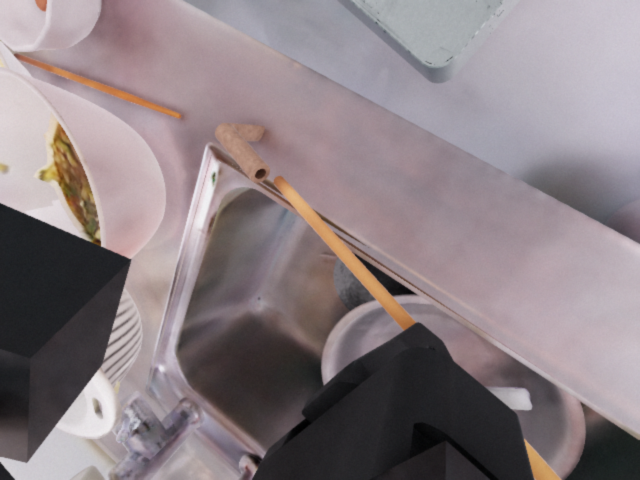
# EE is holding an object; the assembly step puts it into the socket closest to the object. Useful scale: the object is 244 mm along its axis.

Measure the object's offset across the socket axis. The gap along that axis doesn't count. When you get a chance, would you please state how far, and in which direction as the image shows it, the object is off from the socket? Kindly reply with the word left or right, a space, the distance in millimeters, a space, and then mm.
right 5.5 mm
